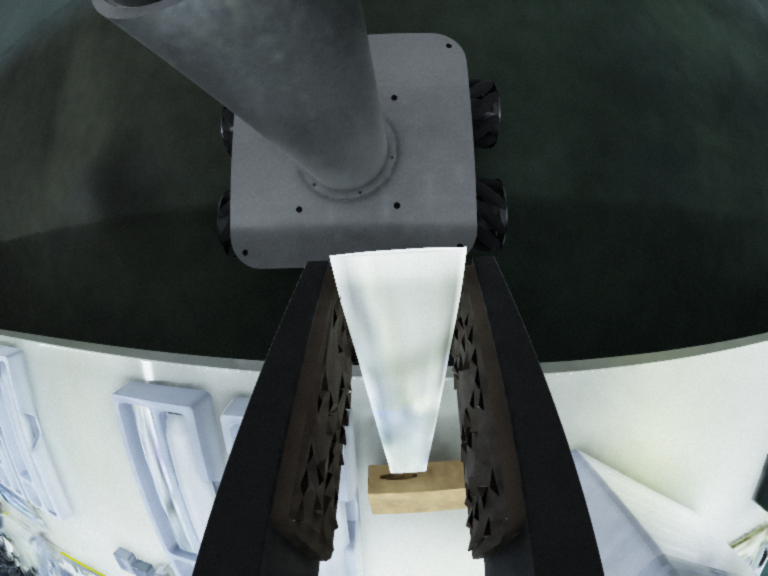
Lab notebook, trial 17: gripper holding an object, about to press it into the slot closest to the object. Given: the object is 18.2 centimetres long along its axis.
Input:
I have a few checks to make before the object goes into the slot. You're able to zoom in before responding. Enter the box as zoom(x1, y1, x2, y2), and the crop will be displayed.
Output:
zoom(340, 360, 500, 520)
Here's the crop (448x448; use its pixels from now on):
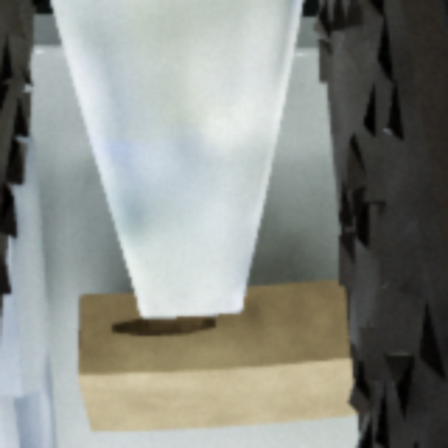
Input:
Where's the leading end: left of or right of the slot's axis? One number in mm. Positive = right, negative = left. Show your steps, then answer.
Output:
Leading end at (191, 313), slot at (163, 326)
Gap along the axis ≈ 6.2 mm
Pushed straight in, it lands at (191, 326)
Its miss has a component of 27.5 px right
Scale that way ≈ 4.62 px/mm
Offset = 27.5 / 4.62 = 6.0 mm
Answer: 6.0
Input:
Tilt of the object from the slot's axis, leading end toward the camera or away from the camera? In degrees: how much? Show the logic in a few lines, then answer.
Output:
If it were straight, the object would be seen about 28° from end-on
It's seen about 10° from end-on
Its rear end leans 28 - 10 = 18° toward the camera, so its leading end points away from the camera
Answer: 18 deg away
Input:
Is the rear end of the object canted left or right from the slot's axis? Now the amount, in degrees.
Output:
1 deg left
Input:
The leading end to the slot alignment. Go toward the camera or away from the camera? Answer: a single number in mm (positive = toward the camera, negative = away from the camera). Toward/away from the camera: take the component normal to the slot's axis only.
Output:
-0.4
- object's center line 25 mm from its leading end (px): (190, 291)
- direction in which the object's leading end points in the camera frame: [0.07, 0.63, 0.77]
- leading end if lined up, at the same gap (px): (163, 313)
